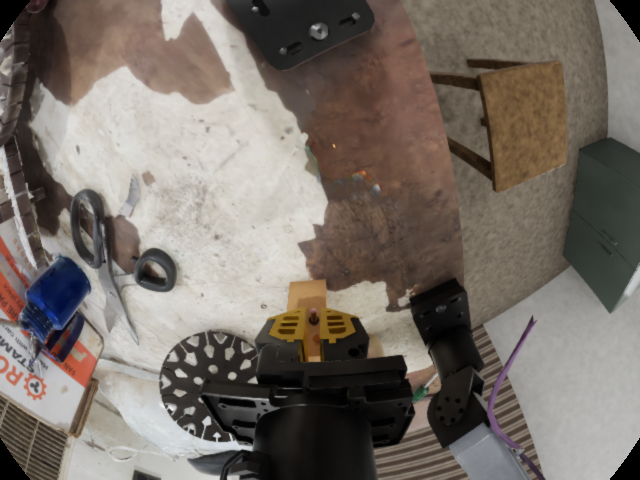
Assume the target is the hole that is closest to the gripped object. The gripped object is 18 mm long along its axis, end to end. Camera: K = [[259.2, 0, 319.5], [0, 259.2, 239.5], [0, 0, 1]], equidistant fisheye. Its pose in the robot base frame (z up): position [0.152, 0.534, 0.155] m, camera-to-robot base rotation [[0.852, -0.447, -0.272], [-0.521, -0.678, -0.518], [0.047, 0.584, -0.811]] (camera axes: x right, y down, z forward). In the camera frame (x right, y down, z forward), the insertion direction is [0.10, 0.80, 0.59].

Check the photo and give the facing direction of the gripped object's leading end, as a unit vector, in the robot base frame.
[-0.48, -0.86, -0.18]

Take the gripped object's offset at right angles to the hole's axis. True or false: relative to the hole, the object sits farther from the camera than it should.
True

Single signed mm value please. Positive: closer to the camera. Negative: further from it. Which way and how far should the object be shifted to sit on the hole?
2.7

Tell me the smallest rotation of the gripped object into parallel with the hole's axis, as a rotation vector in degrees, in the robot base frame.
[-9, 4, 4]

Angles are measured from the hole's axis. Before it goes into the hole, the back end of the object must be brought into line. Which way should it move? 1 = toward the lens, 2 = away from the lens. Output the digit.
2

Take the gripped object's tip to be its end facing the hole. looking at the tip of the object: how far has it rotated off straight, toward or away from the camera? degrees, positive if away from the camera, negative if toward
+11°
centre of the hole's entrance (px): (317, 338)
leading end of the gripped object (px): (314, 321)
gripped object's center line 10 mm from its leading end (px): (313, 315)
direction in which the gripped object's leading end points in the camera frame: [0.02, 0.69, 0.72]
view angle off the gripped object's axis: 26°
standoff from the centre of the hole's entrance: 22.2 mm
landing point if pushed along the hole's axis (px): (317, 336)
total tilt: 11°
